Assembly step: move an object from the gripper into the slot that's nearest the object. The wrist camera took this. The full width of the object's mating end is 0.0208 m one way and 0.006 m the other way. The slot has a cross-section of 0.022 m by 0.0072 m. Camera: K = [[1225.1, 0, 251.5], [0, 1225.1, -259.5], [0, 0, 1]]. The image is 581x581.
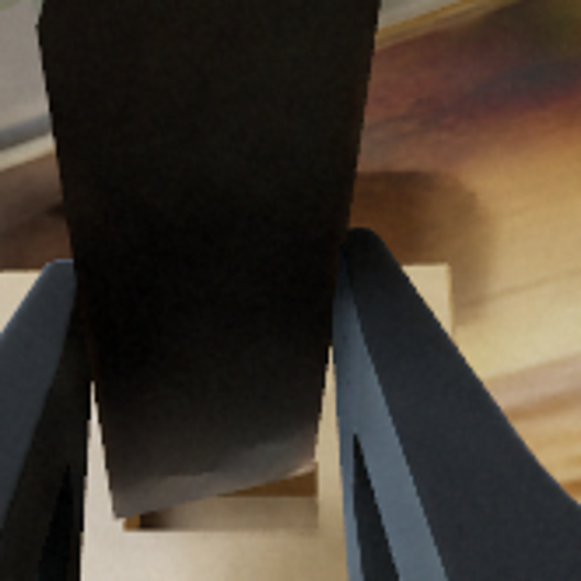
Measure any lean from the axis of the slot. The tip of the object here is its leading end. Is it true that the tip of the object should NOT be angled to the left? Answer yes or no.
yes
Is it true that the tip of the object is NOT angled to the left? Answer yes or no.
no
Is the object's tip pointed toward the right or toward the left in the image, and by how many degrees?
Toward the left, 5°
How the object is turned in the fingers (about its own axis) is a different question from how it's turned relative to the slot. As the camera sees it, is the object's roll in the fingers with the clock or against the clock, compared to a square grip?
against the clock
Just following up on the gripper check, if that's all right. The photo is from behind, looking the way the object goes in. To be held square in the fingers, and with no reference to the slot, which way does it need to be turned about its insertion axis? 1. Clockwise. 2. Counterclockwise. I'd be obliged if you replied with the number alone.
1
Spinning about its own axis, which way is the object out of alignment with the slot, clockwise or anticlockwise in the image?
It's out anticlockwise.
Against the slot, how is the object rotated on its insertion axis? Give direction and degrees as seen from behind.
Anticlockwise 15°
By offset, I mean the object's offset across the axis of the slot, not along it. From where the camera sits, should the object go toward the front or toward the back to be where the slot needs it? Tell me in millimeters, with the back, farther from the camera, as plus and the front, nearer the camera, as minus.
+3.1 mm
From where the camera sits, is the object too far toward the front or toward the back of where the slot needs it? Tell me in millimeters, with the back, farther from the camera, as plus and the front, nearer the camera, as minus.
-3.1 mm
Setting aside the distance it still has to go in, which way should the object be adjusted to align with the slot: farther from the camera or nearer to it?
Farther
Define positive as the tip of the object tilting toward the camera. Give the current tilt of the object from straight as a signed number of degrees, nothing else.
-2
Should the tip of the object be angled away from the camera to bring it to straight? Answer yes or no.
no
